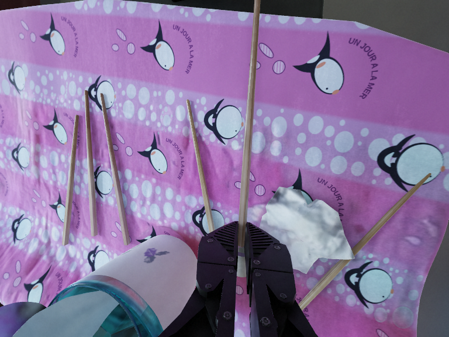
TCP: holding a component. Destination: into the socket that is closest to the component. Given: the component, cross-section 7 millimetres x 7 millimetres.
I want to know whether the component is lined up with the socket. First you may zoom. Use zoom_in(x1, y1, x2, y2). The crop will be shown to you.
zoom_in(180, 190, 280, 290)
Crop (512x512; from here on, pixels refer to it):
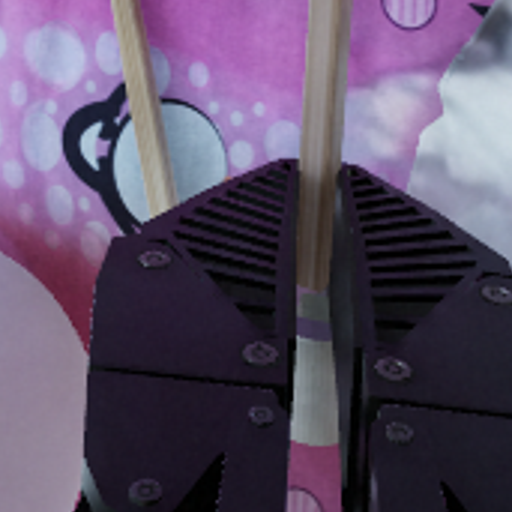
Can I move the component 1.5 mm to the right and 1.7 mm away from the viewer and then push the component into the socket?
No. That move goes the wrong way. Turn the component 16 degrees anticlockwise, as seen from its tail end. Move the component 1.5 mm to the right and 1.7 mm toward the viewer. Then push it straight in.
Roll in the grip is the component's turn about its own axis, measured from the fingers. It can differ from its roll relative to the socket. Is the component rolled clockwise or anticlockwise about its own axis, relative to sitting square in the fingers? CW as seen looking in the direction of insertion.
clockwise
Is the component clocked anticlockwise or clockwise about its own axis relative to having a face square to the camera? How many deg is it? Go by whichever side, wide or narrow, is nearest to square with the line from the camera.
Hard to tell from this view: probably between 49 degrees clockwise and 16 degrees clockwise. I'd look again from closer, or from another side.
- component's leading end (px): (311, 288)
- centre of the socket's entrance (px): (318, 307)
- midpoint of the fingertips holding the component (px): (314, 228)
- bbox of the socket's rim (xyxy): [294, 292, 340, 323]
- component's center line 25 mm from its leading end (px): (319, 173)
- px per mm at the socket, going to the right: 5.0
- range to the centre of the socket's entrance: 19.1 cm
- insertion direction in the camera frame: [-0.03, 0.99, 0.13]
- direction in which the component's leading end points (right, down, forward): [-0.05, 0.99, 0.15]
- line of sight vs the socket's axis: 56 degrees
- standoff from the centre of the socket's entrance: 2.9 mm
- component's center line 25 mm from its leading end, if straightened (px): (317, 172)
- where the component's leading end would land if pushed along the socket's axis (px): (311, 301)
